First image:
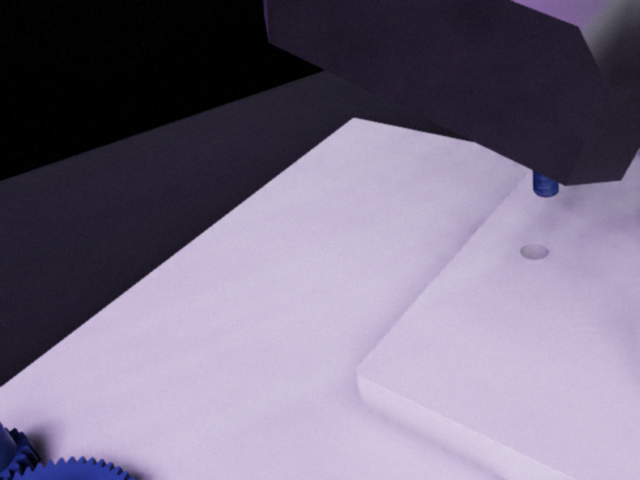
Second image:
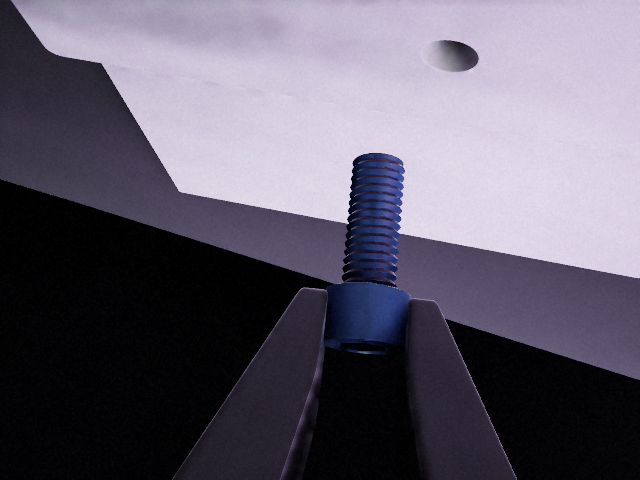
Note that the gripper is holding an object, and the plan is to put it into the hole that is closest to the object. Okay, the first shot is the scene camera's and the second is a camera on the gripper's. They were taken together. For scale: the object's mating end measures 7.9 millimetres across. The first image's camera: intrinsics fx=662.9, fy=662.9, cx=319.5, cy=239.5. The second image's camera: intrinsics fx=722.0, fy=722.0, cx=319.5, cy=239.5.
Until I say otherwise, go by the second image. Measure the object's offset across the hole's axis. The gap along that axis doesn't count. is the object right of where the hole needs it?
no
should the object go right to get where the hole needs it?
yes
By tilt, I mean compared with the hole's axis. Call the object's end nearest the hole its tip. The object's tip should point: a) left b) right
b
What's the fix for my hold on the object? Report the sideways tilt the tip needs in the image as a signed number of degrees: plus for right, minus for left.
6°
